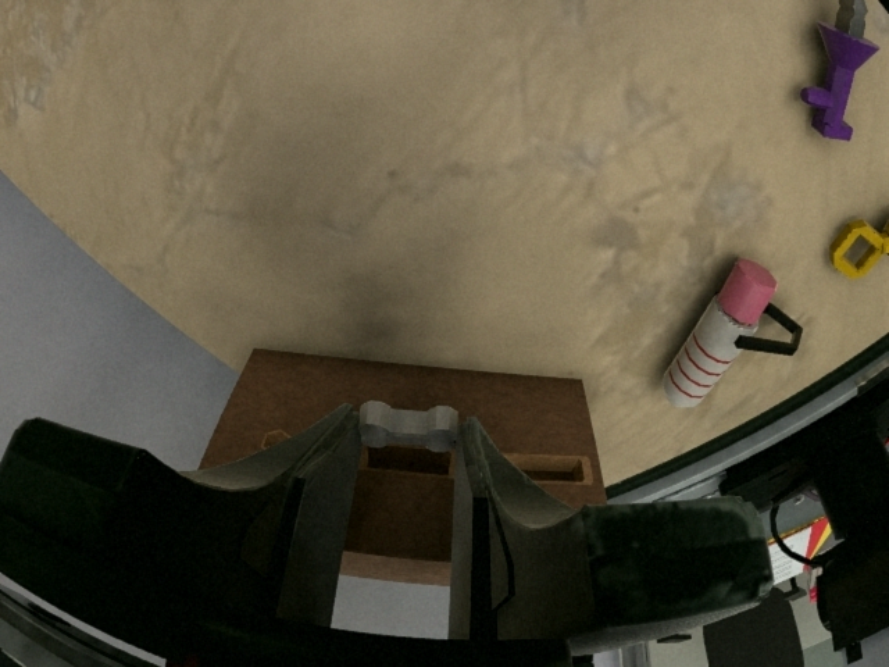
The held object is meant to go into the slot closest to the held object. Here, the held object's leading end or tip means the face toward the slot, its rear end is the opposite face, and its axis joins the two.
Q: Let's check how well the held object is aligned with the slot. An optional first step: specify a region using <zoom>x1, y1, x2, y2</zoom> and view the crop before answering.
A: <zoom>340, 360, 520, 540</zoom>
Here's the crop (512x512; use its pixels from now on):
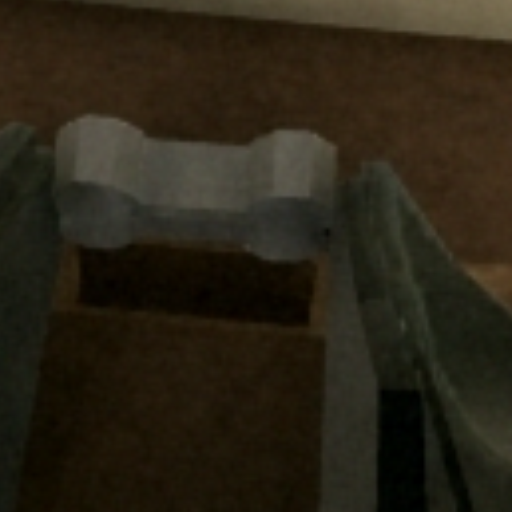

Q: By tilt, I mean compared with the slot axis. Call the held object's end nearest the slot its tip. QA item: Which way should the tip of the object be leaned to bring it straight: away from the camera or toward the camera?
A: The tip should be leaned 10° toward the camera.

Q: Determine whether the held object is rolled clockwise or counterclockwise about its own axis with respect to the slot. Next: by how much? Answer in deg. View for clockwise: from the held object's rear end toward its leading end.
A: 2° counterclockwise

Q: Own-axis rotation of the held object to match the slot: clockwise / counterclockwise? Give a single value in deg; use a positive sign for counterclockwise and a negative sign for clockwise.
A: -2

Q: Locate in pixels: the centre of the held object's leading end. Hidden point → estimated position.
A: (193,221)

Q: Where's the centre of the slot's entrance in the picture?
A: (193,282)

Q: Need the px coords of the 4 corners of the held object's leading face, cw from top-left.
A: (81,176), (312,193), (311,265), (71,248)

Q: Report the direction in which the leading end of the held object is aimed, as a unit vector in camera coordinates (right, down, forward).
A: [-0.08, 0.62, 0.78]

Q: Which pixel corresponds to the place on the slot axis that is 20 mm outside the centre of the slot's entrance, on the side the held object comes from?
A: (195,195)

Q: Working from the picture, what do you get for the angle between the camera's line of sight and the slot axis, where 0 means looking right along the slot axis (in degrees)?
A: 32

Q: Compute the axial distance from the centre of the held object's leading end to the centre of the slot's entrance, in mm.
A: 15

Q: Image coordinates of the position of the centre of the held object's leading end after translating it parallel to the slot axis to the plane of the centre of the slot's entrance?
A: (192,284)
